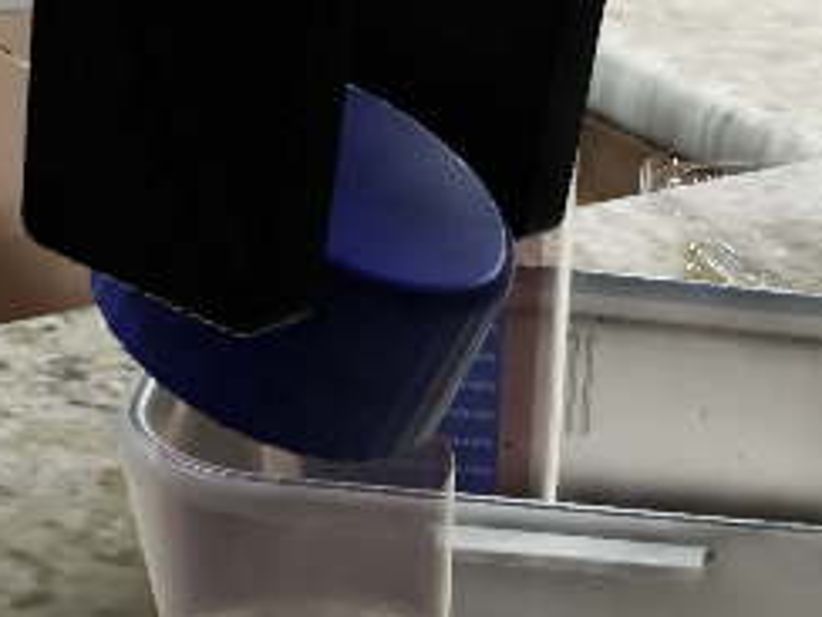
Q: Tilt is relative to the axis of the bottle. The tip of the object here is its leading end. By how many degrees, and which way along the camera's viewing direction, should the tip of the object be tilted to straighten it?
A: 11° toward the camera
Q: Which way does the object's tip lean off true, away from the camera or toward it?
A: Away
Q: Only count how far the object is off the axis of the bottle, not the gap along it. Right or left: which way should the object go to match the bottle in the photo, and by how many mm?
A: Right, 2.4 mm
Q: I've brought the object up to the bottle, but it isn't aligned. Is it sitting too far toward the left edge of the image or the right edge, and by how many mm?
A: The left edge, 2.4 mm
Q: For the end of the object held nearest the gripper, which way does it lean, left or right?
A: right
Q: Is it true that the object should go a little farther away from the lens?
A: No
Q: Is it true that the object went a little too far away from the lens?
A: Yes
